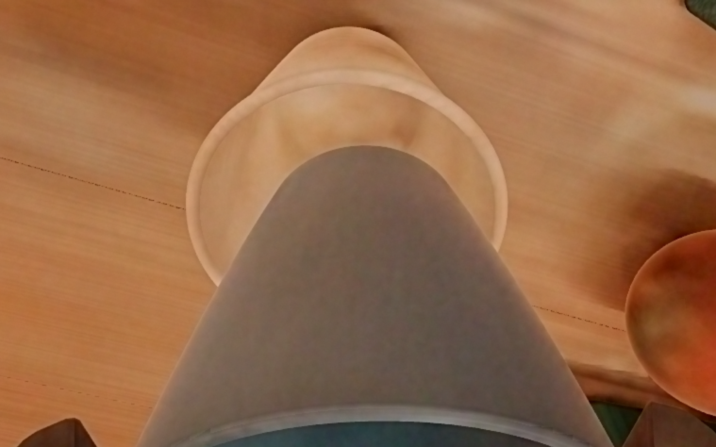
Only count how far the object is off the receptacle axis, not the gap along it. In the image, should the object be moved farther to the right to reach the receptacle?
No

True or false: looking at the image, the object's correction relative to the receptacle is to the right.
False

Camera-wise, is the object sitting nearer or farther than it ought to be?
nearer

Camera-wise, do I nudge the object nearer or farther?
farther

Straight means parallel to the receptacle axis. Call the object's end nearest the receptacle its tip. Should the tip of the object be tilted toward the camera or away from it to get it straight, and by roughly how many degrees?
Away from the camera, 6°

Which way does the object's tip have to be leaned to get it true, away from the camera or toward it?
Away
